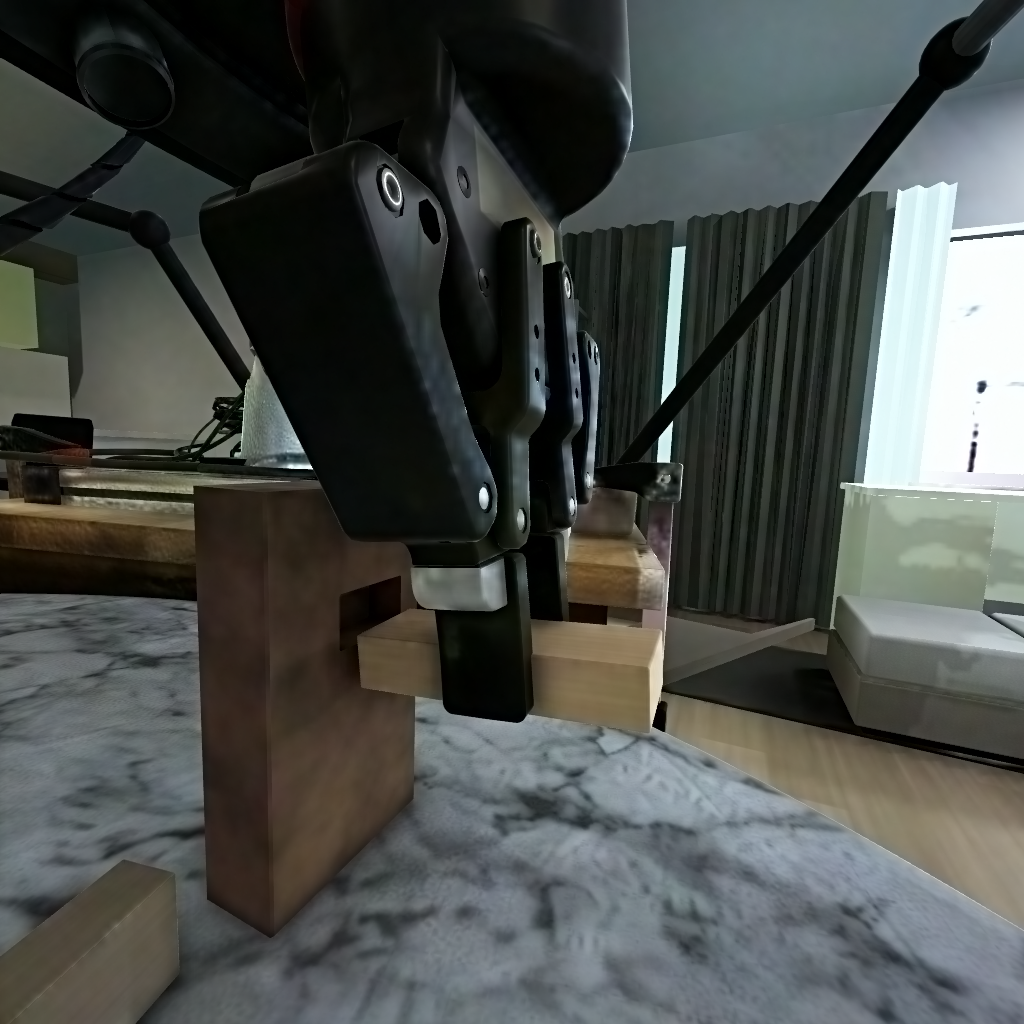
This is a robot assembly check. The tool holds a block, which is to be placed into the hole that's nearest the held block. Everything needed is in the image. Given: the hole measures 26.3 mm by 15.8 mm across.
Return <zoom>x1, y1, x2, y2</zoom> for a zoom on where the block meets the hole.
<zoom>310, 370, 790, 850</zoom>
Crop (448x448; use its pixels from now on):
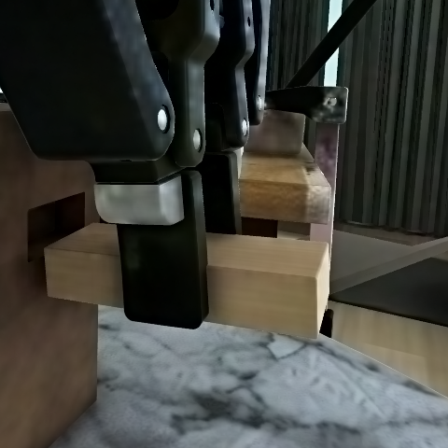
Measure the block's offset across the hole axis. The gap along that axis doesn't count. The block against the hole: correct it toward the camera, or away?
toward the camera
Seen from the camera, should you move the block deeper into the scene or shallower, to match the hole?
Shallower
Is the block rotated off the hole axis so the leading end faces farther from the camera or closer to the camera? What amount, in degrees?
Closer, 0.9°
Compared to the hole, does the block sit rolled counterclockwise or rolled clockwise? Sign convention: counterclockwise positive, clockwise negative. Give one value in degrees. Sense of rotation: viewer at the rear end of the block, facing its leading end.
1.4
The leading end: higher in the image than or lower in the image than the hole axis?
Lower
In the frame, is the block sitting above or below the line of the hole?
Below
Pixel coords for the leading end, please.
(71, 256)
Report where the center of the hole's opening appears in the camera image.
(58, 224)
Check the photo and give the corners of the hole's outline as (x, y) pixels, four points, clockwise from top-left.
(27, 209), (85, 191), (84, 237), (27, 263)
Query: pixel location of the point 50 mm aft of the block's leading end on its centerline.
(226, 275)
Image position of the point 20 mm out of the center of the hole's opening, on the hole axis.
(112, 235)
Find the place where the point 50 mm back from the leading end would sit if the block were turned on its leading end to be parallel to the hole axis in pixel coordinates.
(222, 293)
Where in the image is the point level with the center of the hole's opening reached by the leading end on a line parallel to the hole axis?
(57, 253)
